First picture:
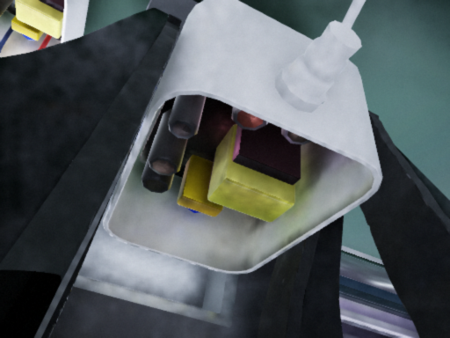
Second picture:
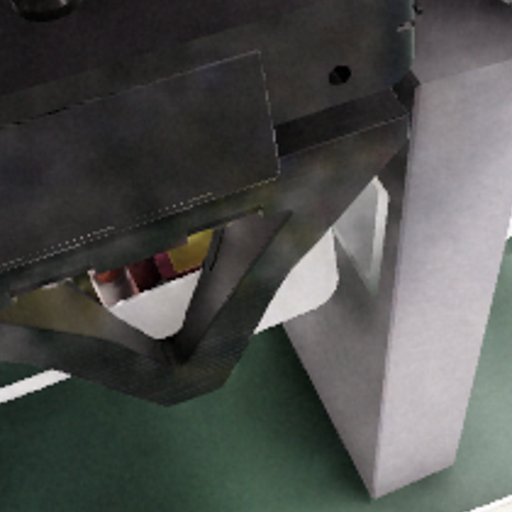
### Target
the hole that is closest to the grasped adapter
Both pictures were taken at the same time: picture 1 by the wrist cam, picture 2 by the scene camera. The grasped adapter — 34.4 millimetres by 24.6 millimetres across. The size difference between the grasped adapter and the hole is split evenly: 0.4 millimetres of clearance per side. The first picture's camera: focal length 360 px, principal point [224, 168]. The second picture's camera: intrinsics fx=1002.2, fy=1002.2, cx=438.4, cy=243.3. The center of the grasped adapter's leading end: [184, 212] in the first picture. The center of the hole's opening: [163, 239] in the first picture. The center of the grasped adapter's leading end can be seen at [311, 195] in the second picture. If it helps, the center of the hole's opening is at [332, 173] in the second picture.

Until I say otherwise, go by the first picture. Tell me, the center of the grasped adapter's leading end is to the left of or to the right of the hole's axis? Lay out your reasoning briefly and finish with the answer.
Leading end at [184, 212], hole at [163, 239]
Gap along the axis ≈ 3.0 mm
Pushed straight in, it lands at [180, 216]
Its miss has a component of 15.9 px to the right
Scale that way ≈ 4.02 px/mm
Offset = 15.9 / 4.02 = 4.0 mm
Answer: Right

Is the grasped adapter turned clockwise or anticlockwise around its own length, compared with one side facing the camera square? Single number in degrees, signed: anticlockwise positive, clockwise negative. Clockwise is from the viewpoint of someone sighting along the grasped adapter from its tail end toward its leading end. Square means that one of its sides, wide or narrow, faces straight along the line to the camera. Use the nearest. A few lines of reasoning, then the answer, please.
Across its leading end, its midline runs from [127, 192] to [236, 230]
Square to the camera, that would run from [137, 176] to [230, 248]
So it's rolled about 22° anticlockwise
Answer: 22

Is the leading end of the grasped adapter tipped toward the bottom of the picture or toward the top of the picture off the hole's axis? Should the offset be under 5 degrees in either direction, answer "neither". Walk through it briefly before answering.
Leading end at [184, 212]
50 mm back along its center line: [303, 60]
If it were straight, that would be at [292, 91]
The difference has a component of 38.2 px toward the top of the picture
At about 5.92 px/mm, that's 38.2 / 5.92 = 6.5 mm
Its tail end leans asin(6.5 / 50) = 7° that way, so its leading end points toward the bottom of the picture
Answer: Down

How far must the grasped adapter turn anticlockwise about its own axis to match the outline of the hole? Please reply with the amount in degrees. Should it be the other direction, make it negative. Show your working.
Across its leading end, its midline runs from [127, 192] to [236, 230]
Matched to the hole, that would run from [127, 192] to [236, 230]
So it's rolled about 0°
Answer: 0

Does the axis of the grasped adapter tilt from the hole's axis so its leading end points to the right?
No

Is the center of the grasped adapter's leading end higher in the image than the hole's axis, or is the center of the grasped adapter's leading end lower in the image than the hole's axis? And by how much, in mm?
6.4 mm higher

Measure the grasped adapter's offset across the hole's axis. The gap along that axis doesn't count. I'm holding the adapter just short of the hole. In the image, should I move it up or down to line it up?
down
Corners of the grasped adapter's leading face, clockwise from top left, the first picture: [141, 153], [241, 191], [231, 276], [110, 239]
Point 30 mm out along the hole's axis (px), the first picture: [203, 196]
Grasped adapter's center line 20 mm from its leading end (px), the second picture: [210, 234]
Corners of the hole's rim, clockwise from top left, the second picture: [294, 60], [378, 191], [371, 286], [295, 159]
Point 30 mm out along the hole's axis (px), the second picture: [171, 222]
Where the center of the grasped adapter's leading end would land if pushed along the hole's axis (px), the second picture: [326, 190]

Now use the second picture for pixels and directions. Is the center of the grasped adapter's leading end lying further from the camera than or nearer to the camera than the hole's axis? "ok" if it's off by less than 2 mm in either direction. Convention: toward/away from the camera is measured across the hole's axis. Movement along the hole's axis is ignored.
Further
